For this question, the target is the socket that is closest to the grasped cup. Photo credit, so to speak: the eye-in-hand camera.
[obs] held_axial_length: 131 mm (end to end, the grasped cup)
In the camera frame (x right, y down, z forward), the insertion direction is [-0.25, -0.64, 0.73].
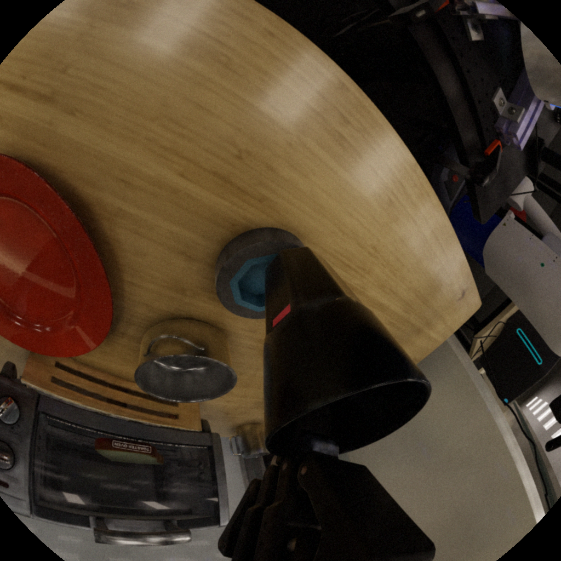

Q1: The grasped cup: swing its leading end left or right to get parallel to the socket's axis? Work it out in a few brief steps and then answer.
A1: Leading end at (296, 275)
50 mm back along its center line: (311, 314)
If it were straight, that would be at (317, 321)
The difference has a component of 4.3 px left
At about 1.5 px/mm, that's 4.3 / 1.5 = 2.9 mm
Its back end leans asin(2.9 / 50) = 3° that way, so its leading end points right
Answer: left
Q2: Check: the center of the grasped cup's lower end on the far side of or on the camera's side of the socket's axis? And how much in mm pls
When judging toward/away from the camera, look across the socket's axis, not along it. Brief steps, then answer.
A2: Leading end at (296, 275), socket at (267, 285)
Gap along the axis ≈ 19.8 mm
Pushed straight in, it lands at (289, 261)
Its miss has a component of 14.5 px towards the camera
Scale that way ≈ 0.83 px/mm
Offset = 14.5 / 0.83 = 17.5 mm
Answer: camera's side, 17.5 mm
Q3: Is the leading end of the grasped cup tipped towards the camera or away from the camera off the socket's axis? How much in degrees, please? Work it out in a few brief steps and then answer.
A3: If it were straight, the grasped cup would be seen about 43° from end-on
It's seen about 33° from end-on
Its back end leans 43 - 33 = 10° towards the camera, so its leading end points away from the camera
Answer: away, 10°
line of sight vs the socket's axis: 43°
